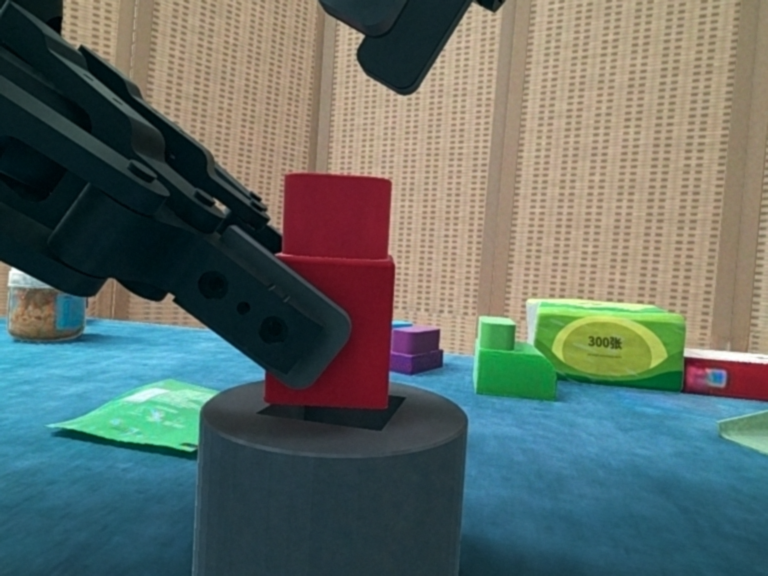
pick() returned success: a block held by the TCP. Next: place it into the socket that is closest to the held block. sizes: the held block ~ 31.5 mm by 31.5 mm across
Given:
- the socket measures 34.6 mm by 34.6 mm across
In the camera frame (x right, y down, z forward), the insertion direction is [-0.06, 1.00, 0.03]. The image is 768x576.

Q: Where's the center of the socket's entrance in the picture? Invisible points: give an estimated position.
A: [337, 404]

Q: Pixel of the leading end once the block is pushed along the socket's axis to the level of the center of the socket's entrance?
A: [330, 407]

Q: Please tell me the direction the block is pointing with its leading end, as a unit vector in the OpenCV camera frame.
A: [-0.05, 0.99, 0.13]

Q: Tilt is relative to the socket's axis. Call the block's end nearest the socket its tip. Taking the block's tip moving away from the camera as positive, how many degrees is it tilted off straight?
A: 5°

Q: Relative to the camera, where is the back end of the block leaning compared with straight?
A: Toward the camera

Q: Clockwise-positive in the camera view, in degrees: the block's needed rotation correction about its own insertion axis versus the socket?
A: 14°

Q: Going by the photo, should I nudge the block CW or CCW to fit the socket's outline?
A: Nudge it 14° CW.

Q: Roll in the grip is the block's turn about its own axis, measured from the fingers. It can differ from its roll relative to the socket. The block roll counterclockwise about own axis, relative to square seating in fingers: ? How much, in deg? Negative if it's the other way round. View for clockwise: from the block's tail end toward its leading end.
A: -1

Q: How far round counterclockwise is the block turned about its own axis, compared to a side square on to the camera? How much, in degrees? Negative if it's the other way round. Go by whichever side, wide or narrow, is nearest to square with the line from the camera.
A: -5

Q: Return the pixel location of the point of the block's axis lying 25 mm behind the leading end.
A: [335, 299]

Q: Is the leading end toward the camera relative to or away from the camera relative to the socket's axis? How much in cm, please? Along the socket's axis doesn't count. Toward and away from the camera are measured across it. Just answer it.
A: toward, 0.28 cm

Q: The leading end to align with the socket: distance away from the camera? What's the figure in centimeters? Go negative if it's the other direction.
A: 0.28

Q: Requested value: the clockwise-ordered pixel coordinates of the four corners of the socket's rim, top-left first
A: [254, 413], [305, 384], [406, 397], [381, 431]

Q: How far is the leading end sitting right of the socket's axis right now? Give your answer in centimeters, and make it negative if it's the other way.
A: -0.20

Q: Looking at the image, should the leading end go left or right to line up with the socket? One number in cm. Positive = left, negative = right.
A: -0.20

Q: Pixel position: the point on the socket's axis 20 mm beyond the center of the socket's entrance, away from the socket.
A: [341, 336]

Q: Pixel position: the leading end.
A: [331, 385]

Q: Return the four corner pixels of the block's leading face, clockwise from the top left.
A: [287, 366], [386, 371], [387, 409], [263, 403]

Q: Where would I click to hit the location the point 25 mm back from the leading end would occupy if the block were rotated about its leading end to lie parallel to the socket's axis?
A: [336, 298]
